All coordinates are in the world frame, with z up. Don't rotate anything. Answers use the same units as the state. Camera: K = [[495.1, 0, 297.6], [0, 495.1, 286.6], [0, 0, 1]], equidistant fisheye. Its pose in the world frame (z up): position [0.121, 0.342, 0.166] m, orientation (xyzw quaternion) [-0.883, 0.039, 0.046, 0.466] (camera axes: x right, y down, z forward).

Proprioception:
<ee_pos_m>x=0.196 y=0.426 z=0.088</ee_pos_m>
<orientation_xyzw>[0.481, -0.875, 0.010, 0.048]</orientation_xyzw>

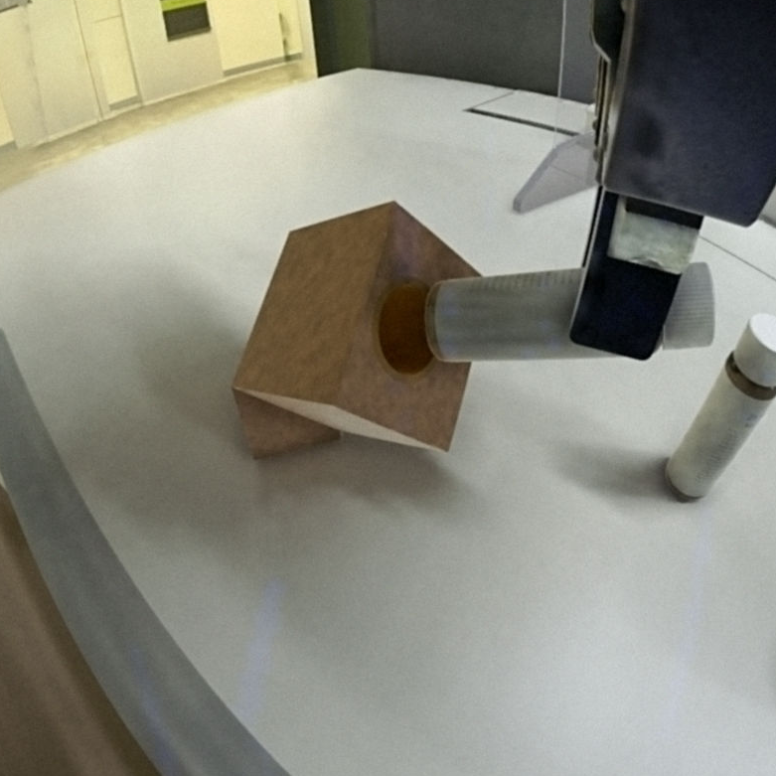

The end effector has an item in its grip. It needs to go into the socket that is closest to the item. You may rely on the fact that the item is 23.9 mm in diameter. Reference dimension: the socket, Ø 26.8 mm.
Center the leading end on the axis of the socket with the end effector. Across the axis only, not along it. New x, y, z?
x=0.191 y=0.422 z=0.089
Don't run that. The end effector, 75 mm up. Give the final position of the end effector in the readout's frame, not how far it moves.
x=0.196 y=0.426 z=0.163
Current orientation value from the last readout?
[0.481, -0.875, 0.010, 0.048]
